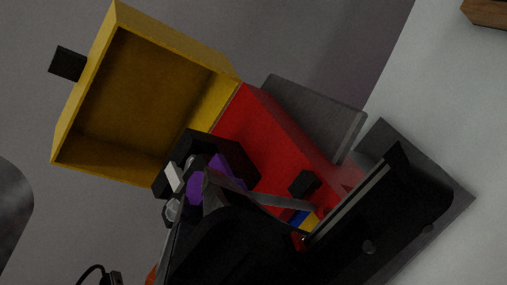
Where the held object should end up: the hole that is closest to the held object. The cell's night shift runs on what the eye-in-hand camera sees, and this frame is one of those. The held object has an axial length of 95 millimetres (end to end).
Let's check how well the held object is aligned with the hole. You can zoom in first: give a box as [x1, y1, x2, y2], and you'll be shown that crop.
[260, 160, 360, 260]
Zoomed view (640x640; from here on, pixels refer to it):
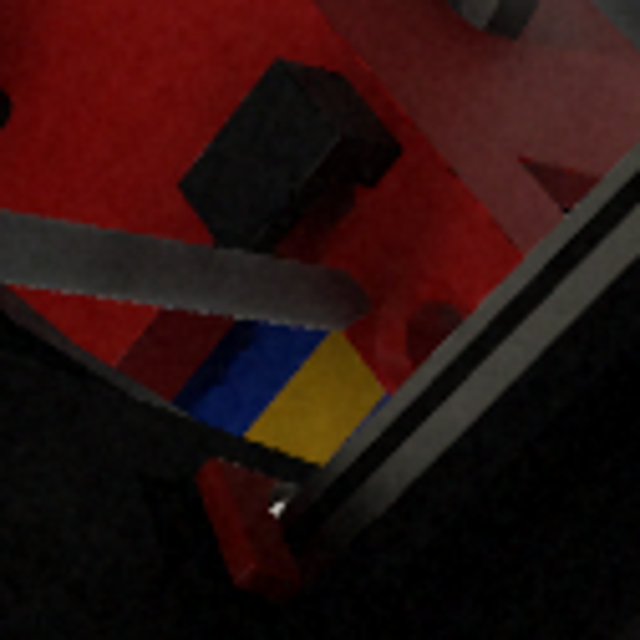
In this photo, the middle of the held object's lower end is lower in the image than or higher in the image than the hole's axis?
Higher
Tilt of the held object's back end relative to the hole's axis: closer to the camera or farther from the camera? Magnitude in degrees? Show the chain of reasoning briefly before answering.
Leading end at (363, 304)
50 mm back along its center line: (14, 248)
If it were straight, that would be at (5, 252)
The difference has a component of 9.1 px closer to the camera
At about 8.14 px/mm, that's 9.1 / 8.14 = 1.1 mm
Its back end leans asin(1.1 / 50) = 1° that way, so its leading end points farther from the camera
Answer: Closer, 1 deg
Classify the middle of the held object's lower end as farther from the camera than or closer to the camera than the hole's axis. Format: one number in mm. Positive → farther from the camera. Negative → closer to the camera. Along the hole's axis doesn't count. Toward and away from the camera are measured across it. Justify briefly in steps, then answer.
Leading end at (363, 304), hole at (423, 337)
Gap along the axis ≈ 1.3 mm
Pushed straight in, it lands at (371, 305)
Its miss has a component of 54.7 px farther from the camera
Scale that way ≈ 8.27 px/mm
Offset = 54.7 / 8.27 = 6.6 mm
Answer: 6.6
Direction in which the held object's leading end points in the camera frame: [0.71, 0.21, 0.68]
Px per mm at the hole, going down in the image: 10.4
